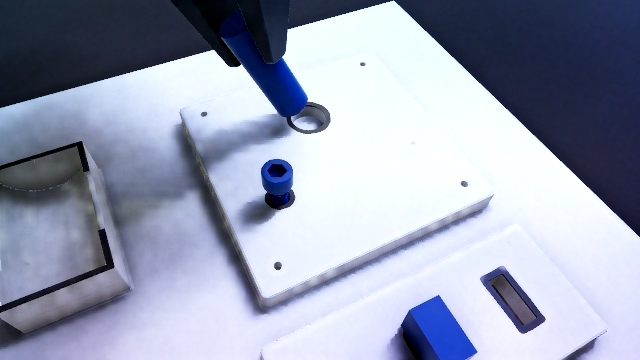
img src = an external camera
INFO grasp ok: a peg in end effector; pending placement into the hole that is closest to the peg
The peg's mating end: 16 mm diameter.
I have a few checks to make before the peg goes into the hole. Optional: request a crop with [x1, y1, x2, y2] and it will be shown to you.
[180, 10, 370, 200]
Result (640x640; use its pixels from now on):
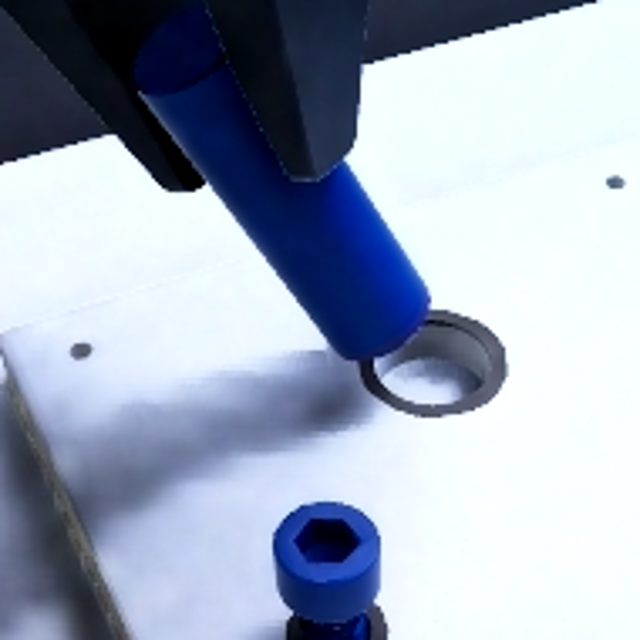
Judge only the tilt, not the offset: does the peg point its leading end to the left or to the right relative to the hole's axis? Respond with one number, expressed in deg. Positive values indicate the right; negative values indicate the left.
+25.9
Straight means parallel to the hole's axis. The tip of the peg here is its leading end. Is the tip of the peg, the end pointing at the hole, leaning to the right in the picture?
Yes
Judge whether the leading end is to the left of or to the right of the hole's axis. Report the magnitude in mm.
left, 7.3 mm
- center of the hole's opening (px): (432, 361)
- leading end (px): (381, 318)
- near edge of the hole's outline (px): (433, 405)
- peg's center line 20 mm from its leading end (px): (312, 220)
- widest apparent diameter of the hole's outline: 116 px
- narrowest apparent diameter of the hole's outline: 84 px
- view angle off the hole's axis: 44.4 degrees
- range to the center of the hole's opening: 22.2 cm
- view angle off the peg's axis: 51.1 degrees
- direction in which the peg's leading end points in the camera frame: [0.41, 0.52, 0.75]
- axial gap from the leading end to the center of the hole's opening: 9.4 mm
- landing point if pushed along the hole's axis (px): (382, 365)
